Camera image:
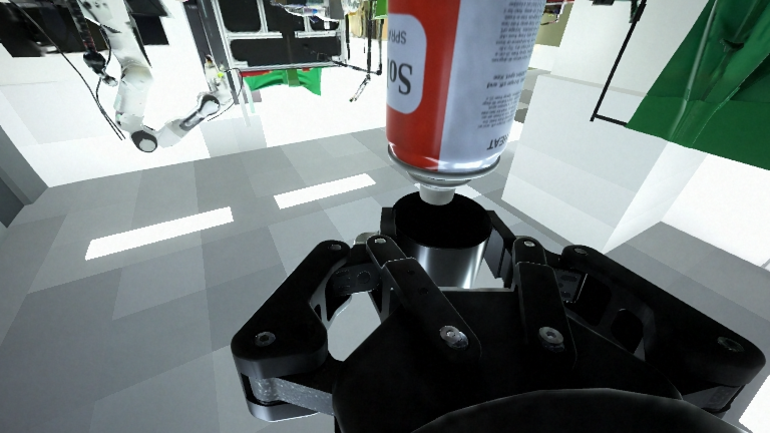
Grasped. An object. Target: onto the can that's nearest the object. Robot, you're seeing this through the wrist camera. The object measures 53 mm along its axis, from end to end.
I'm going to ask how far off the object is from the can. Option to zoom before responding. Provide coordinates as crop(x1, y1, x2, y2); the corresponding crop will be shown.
crop(360, 170, 520, 330)
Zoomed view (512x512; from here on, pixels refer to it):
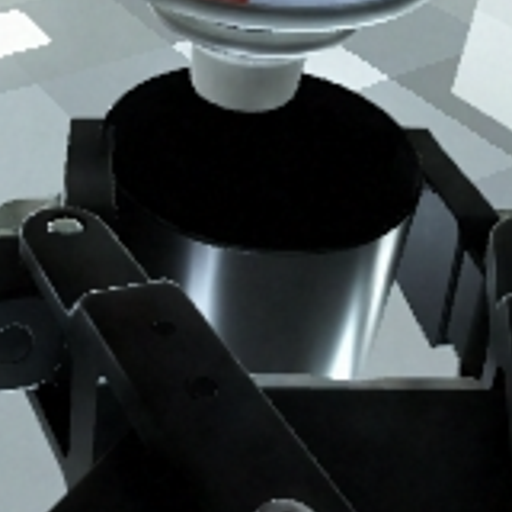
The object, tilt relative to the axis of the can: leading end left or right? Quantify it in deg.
0 degrees
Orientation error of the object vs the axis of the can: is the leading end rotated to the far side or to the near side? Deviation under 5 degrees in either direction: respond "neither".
neither
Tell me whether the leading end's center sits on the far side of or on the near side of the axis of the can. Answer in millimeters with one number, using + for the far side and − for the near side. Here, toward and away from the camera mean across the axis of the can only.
-0.3
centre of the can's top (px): [243, 85]
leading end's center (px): [258, 145]
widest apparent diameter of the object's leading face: 327 px
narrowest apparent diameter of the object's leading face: 187 px
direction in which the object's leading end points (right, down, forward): [0.02, -0.81, -0.59]
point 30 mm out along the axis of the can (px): [223, 229]
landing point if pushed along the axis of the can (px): [267, 89]
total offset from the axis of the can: 3.8 mm
